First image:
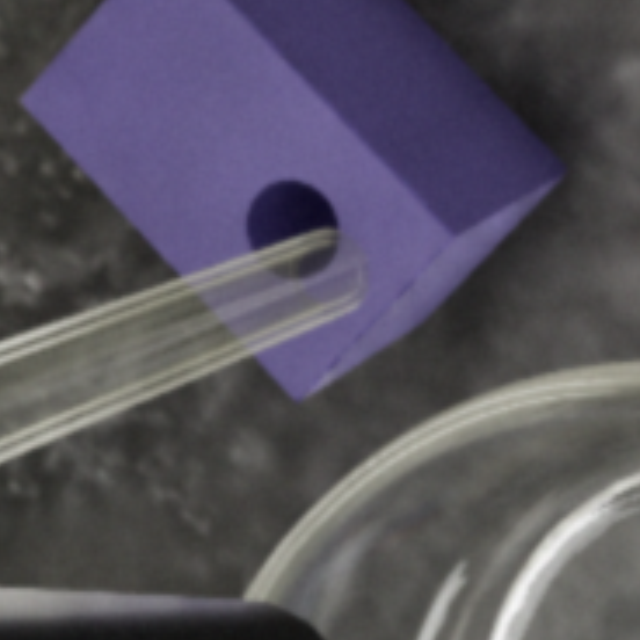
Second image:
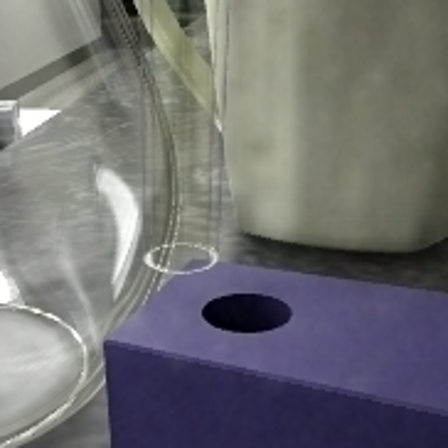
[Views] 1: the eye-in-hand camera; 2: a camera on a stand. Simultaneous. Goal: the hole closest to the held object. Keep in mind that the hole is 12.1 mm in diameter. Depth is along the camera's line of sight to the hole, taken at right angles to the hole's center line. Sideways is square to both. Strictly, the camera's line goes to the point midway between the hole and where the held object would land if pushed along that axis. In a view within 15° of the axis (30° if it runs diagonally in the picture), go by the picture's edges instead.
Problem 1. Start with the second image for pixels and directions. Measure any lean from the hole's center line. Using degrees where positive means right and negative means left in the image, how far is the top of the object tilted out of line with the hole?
2°
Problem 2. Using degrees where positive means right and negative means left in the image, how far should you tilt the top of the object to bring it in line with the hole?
-2°
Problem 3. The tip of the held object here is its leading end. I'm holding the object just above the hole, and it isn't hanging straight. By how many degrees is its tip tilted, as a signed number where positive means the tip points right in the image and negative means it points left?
-2°
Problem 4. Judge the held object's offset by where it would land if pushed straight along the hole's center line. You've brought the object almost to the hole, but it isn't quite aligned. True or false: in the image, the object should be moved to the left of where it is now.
False
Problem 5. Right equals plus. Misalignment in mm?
-9 mm
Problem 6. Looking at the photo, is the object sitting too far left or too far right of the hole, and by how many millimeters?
Too far left, 9 mm
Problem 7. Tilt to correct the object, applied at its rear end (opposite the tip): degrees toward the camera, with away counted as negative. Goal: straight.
-3°
